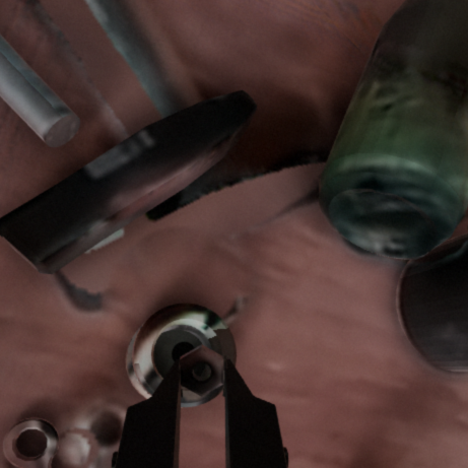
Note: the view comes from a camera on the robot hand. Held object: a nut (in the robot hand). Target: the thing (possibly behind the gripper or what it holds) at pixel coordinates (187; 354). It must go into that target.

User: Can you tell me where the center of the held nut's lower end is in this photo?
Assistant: (201, 367)
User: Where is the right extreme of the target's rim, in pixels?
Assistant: (221, 354)
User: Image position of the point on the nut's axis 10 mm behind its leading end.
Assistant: (201, 372)
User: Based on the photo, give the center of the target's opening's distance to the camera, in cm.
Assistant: 16.5 cm
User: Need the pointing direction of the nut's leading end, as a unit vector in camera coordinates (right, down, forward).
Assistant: [-0.07, -0.03, 1.00]
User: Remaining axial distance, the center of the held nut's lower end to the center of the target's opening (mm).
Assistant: Hard to tell when looking along the axis: about 0 to 14 mm. A side view would settle it.
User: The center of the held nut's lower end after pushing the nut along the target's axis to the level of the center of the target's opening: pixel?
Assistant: (195, 368)
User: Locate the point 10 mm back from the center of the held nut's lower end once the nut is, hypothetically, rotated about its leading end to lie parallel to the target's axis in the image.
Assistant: (208, 367)
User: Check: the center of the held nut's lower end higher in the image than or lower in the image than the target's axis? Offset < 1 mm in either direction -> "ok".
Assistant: lower
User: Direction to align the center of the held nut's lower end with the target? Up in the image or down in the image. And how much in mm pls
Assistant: 5.0 mm up
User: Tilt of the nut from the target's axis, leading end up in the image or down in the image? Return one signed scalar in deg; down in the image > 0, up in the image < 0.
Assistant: -9
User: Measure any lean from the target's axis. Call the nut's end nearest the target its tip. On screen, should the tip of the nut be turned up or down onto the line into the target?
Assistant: down
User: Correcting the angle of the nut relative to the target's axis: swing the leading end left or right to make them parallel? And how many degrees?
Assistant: 12 degrees left
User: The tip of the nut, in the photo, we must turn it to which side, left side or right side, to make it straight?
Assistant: left
